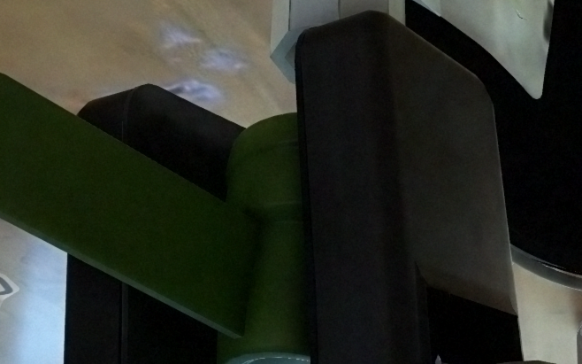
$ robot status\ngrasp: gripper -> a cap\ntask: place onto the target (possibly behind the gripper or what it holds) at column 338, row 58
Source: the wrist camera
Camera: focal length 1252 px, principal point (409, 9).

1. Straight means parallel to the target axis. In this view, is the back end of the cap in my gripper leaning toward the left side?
Yes

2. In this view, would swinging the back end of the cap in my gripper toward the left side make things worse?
Yes

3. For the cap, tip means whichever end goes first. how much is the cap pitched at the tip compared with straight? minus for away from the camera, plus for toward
-2°

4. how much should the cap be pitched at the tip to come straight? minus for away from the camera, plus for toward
+2°

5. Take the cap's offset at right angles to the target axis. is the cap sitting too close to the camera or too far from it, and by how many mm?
too far from the camera, 1 mm

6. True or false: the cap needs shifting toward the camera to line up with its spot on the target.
True
